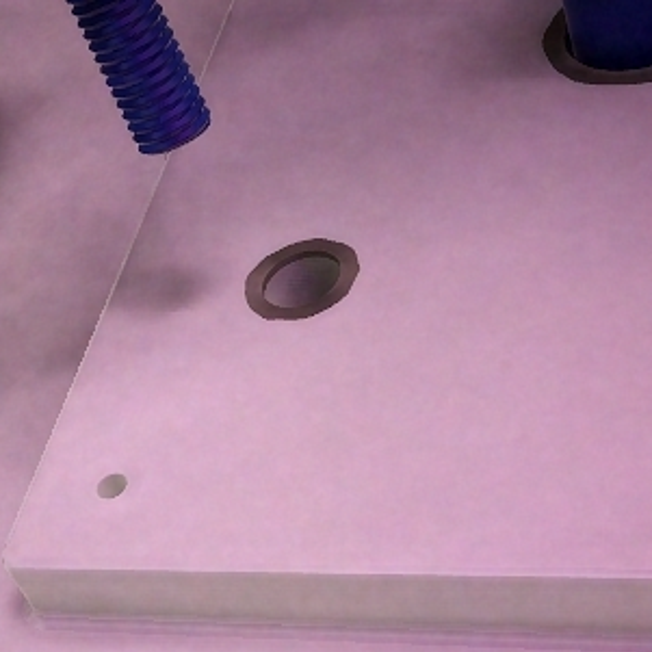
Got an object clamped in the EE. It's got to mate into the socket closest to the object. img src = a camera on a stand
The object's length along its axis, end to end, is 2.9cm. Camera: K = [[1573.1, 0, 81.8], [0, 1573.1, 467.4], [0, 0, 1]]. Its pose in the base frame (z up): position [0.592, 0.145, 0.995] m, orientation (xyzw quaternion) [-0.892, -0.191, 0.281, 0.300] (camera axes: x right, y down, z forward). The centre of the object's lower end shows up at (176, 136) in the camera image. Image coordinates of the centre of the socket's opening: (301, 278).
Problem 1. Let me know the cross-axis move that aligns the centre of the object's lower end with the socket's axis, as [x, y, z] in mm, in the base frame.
[7.2, 1.3, 0.0]
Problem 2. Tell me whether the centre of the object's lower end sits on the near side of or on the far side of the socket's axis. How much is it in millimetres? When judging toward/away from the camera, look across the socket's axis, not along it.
far side, 4.0 mm
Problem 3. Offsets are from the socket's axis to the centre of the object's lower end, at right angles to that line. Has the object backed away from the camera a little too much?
Yes
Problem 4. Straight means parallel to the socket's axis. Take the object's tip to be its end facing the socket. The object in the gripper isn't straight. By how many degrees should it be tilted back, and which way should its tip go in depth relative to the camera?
12.9°, tip away from the camera
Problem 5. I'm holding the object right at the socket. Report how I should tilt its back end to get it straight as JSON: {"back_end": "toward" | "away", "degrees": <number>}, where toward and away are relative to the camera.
{"back_end": "toward", "degrees": 12.9}
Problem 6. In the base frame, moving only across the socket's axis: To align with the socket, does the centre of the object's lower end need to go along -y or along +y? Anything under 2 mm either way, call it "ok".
ok
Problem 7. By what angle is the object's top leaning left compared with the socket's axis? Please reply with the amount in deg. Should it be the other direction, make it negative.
0.4
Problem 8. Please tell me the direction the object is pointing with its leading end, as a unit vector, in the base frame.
[0.16, -0.16, -0.97]
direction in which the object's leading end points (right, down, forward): [0.42, 0.77, 0.48]
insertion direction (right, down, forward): [0.39, 0.64, 0.66]
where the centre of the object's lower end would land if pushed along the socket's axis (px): (240, 280)
